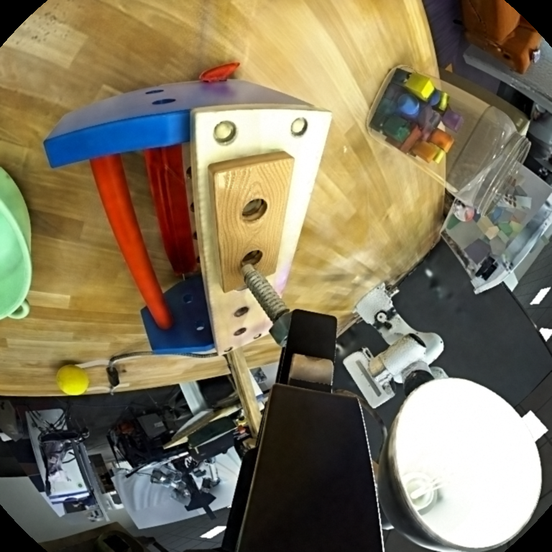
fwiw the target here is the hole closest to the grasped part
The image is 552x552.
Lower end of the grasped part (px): [246, 268]
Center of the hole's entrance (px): [252, 258]
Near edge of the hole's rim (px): [248, 253]
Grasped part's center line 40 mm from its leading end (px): [283, 319]
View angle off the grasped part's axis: 54.1°
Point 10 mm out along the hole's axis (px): [260, 270]
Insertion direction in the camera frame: [-0.51, -0.72, 0.48]
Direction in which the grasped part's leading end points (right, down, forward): [-0.53, -0.68, 0.50]
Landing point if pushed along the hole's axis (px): [244, 264]
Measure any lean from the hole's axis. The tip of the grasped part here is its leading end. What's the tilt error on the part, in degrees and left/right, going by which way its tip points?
2.3° left
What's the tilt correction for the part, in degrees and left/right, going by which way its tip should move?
2.3° right
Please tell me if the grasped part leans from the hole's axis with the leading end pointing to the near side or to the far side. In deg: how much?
Far side, 2.0°
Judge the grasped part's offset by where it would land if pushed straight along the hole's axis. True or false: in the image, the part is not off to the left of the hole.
False
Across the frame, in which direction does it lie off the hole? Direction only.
left
